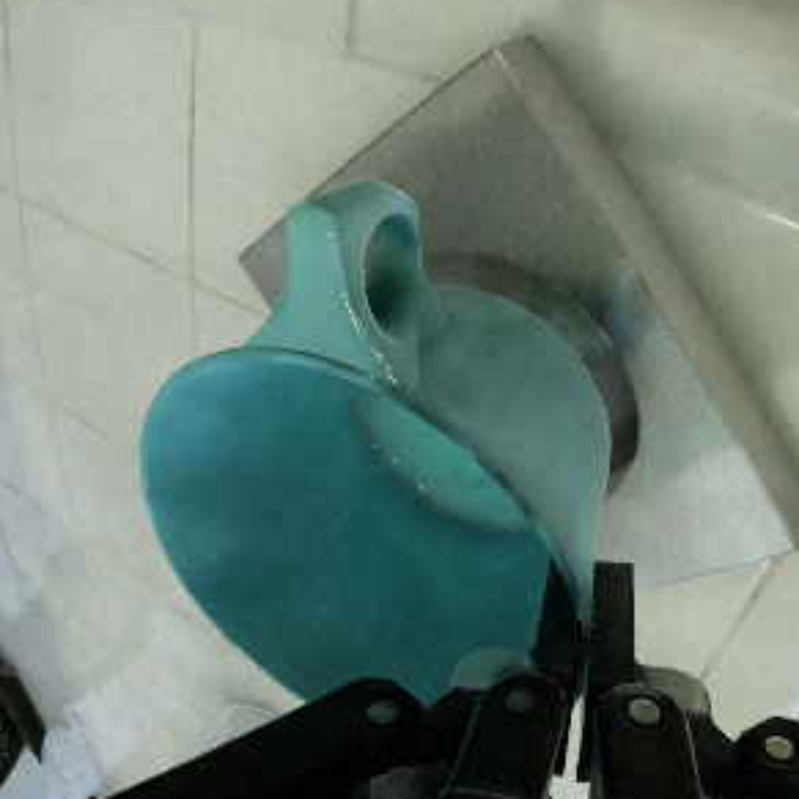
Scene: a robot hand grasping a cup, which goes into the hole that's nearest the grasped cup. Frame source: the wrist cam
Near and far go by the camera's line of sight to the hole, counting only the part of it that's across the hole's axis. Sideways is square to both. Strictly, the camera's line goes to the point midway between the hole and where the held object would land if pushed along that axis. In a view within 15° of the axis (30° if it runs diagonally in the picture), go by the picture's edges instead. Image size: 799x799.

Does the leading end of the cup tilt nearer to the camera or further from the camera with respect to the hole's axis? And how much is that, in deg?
further, 2°

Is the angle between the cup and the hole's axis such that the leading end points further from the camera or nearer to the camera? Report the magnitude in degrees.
further, 2°

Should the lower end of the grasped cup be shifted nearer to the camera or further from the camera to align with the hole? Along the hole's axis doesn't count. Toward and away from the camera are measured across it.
further

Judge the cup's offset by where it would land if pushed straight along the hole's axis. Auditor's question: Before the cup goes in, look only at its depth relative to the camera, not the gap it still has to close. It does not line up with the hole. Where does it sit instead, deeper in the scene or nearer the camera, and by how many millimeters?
Nearer the camera, 3.4 mm

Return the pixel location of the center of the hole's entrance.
(493, 395)

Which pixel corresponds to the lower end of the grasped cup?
(476, 411)

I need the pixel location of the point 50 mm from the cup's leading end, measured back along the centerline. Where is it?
(374, 542)

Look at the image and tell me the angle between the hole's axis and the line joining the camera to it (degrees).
42°

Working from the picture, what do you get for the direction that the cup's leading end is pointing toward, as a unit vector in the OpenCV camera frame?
[0.36, -0.51, 0.78]

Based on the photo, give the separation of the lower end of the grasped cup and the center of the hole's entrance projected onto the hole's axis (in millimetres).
12.3 mm

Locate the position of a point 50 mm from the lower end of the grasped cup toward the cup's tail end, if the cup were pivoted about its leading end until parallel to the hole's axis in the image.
(359, 537)

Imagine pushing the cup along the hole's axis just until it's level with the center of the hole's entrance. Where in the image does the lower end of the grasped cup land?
(499, 387)
